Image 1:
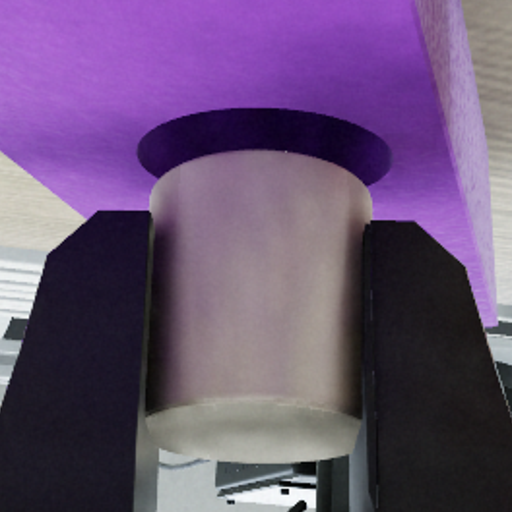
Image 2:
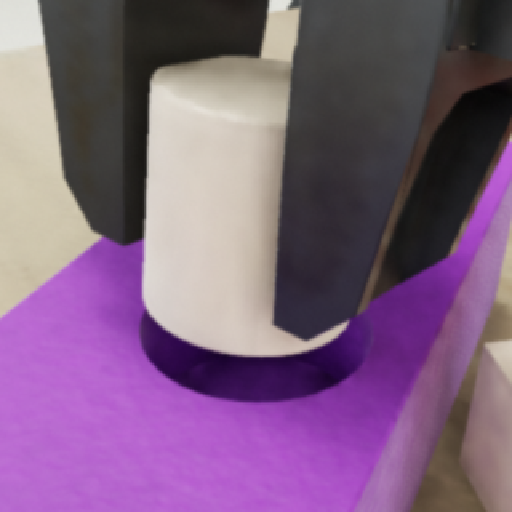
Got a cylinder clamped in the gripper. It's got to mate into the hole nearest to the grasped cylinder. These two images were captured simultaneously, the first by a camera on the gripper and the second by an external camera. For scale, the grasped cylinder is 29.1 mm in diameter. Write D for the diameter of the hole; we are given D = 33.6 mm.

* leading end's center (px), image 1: (261,200)
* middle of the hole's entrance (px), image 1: (264,160)
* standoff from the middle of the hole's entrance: 4.9 mm

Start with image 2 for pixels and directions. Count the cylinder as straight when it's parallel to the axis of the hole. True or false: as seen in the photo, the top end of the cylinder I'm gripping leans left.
False
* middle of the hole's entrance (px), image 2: (257,325)
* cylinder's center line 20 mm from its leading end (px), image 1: (257,347)
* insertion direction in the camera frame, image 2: [-0.06, 0.83, 0.56]
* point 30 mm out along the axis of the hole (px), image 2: (261,131)
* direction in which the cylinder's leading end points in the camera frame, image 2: [-0.14, 0.87, 0.48]
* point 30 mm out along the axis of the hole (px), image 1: (257,391)
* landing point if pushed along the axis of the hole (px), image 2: (247,330)
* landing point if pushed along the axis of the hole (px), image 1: (262,165)
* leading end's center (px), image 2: (248,302)

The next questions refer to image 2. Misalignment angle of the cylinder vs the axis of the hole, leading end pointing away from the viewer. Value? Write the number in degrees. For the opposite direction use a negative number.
-5

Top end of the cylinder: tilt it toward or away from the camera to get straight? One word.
toward
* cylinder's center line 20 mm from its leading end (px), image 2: (262,167)
